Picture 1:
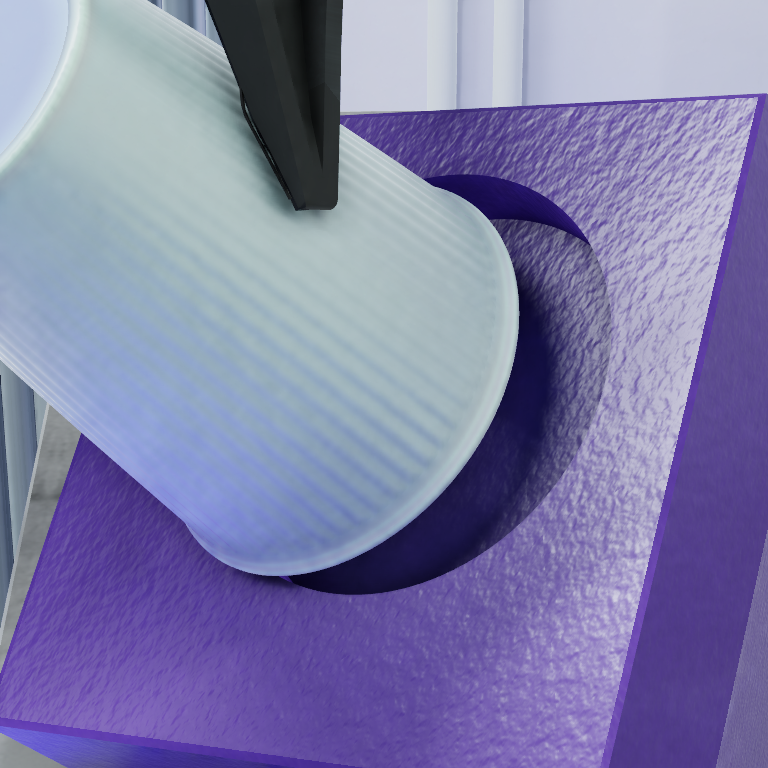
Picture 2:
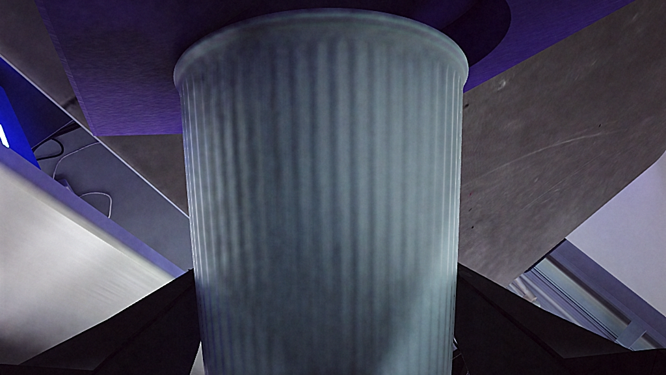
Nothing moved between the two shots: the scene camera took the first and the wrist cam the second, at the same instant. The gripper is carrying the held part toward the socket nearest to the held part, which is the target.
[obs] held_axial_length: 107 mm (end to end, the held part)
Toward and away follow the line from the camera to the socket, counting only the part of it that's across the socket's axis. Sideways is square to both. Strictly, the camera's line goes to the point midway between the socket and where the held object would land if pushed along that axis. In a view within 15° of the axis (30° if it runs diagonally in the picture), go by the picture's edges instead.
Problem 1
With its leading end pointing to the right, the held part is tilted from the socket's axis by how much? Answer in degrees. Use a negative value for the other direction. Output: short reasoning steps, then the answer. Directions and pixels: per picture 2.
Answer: Leading end at [320, 85]
50 mm back along its center line: [325, 256]
If it were straight, that would be at [342, 255]
The difference has a component of 17.1 px to the left
At about 3.57 px/mm, that's 17.1 / 3.57 = 4.8 mm
Its back end leans asin(4.8 / 50) = 6° that way, so its leading end points to the right
Final answer: 6
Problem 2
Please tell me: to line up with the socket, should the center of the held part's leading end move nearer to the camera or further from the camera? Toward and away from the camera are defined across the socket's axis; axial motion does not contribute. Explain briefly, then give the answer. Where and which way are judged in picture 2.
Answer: Picture 2: leading end at [320, 85], socket at [351, 61]
Picture 1: leading end at [340, 377], socket at [400, 376]
Let g be the gap along the axis, d the offset away from picture 2's camera, and s the offset to the right in picture 2
s ≈ -10.0 mm
In picture 2 it looks 5.2 mm out along the axis: 0.93 g + 0.36 d + 0.01 s = 5.2
In picture 1 it looks 8.6 mm out along the axis: 0.66 g - 0.64 d - 0.4 s = 8.6
Solving: g = 6.1 mm, d = -0.9 mm
Final answer: further
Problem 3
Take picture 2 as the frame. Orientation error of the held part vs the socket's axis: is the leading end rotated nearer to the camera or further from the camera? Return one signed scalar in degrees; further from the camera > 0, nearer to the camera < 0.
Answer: 4
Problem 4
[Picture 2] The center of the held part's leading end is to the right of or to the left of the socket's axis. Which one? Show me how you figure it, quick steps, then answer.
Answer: Leading end at [320, 85], socket at [351, 61]
Gap along the axis ≈ 6.1 mm
Pushed straight in, it lands at [318, 65]
Its miss has a component of 33.7 px to the left
Scale that way ≈ 3.37 px/mm
Offset = 33.7 / 3.37 = 10.0 mm
Final answer: left
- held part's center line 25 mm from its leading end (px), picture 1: [260, 316]
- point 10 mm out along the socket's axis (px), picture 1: [375, 353]
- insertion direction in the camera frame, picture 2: [-0.13, -0.99, 0.11]
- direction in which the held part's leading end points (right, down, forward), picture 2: [-0.03, -0.98, 0.17]
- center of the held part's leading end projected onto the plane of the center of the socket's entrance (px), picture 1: [355, 391]
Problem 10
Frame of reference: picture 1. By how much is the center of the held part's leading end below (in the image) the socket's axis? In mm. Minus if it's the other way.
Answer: 7.9
